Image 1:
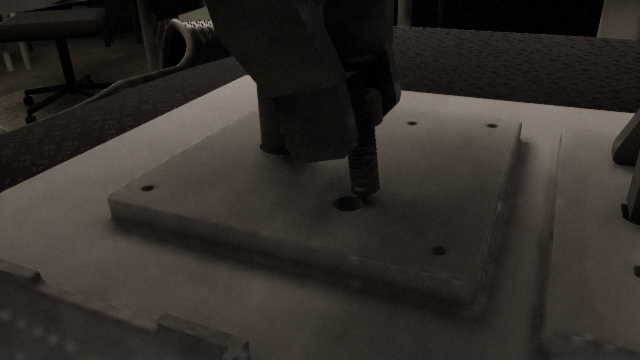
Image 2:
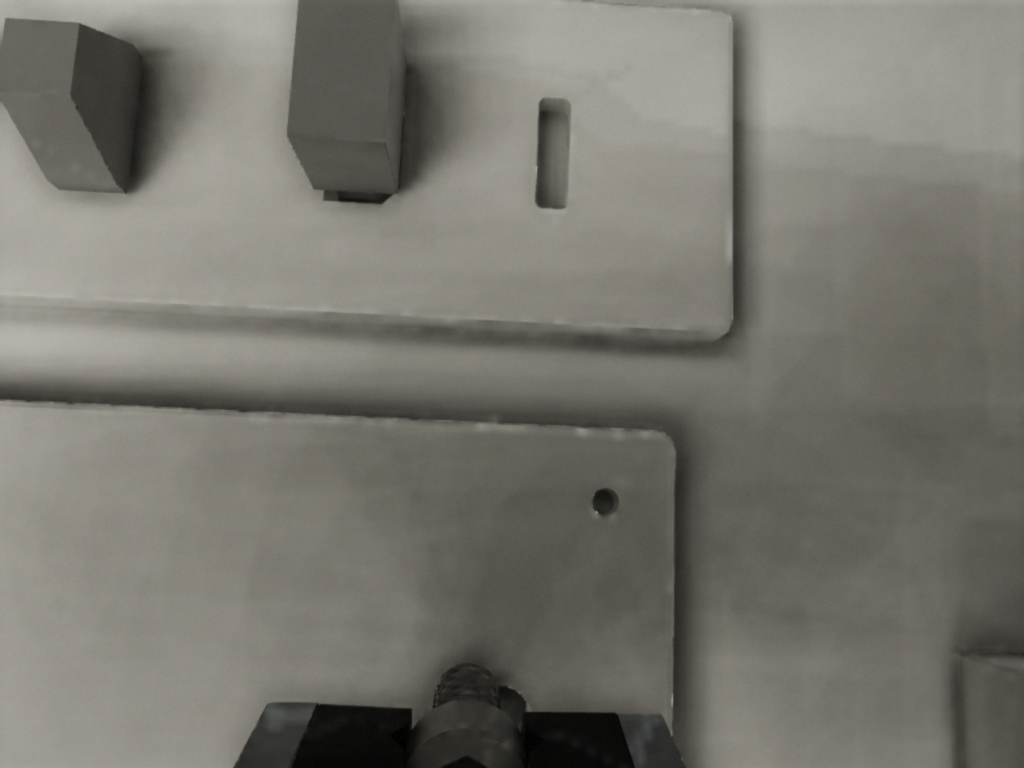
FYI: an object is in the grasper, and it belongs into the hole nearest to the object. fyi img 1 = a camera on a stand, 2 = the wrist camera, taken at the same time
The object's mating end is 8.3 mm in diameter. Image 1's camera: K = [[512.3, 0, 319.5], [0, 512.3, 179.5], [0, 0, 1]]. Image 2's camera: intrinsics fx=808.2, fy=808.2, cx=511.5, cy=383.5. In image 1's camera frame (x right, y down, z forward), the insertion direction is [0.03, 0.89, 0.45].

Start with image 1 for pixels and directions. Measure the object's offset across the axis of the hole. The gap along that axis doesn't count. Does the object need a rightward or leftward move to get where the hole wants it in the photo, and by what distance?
Leftward, 5 mm

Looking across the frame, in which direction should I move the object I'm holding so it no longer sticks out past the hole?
To the left.

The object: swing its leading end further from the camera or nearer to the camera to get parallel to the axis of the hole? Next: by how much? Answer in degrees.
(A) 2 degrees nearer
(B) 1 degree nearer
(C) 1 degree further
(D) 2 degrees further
D

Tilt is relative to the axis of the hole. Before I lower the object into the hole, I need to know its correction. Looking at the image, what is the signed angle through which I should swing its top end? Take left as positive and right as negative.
-6°

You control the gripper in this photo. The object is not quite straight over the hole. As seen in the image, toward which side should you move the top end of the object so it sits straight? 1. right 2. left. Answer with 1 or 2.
1

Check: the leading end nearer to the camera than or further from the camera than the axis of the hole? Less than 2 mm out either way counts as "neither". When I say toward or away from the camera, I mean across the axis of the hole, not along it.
Further

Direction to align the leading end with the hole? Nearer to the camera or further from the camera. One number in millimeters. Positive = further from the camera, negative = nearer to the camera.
-3
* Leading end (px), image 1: (365, 189)
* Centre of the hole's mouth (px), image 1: (347, 203)
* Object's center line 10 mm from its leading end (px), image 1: (362, 157)
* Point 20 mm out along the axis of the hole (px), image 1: (347, 138)
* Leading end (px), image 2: (467, 694)
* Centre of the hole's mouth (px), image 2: (499, 719)
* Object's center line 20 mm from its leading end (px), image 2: (465, 760)
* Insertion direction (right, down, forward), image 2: [-0.05, 0.15, 0.99]
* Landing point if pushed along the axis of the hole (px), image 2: (467, 689)
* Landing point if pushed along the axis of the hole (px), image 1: (365, 198)
